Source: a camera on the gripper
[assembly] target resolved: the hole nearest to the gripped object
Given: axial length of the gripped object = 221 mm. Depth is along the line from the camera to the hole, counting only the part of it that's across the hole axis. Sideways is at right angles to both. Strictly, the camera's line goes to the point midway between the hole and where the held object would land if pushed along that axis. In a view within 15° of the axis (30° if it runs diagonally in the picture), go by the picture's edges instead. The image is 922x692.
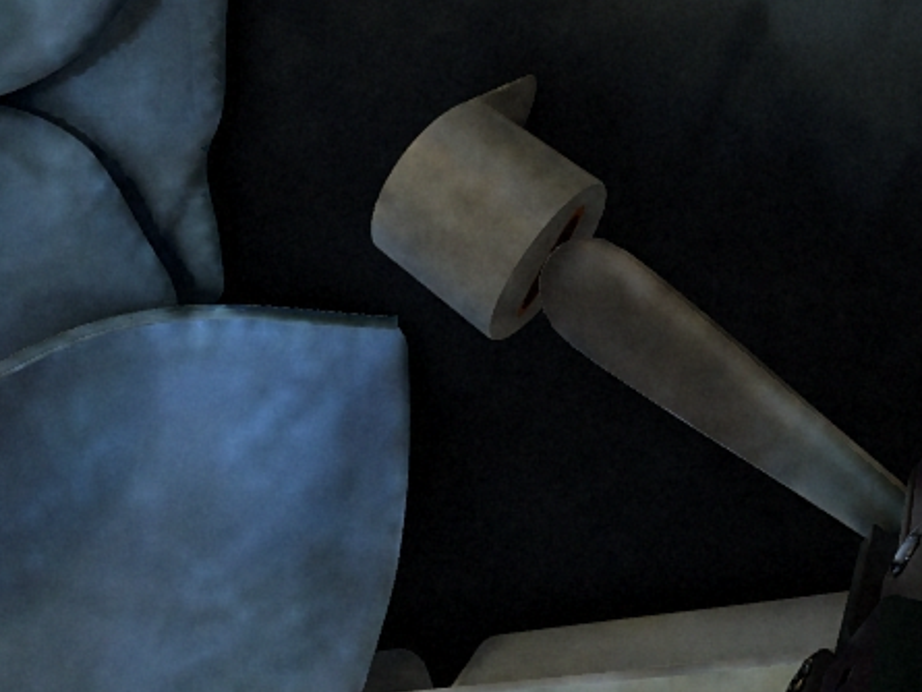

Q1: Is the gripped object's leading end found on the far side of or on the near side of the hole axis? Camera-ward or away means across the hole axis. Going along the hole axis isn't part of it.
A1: near side
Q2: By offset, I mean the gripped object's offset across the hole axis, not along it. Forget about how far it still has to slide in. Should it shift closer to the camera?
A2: No
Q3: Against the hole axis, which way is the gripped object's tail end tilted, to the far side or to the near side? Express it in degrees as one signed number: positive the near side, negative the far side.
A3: 1
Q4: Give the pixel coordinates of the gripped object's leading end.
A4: [546, 260]
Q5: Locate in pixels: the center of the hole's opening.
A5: [550, 262]
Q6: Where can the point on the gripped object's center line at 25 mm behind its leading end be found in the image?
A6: [656, 342]
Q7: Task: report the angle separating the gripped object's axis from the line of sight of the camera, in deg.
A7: 74
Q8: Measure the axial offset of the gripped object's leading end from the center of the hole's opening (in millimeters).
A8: 0.5
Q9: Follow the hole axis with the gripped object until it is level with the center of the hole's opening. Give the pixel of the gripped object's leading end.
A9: [544, 258]
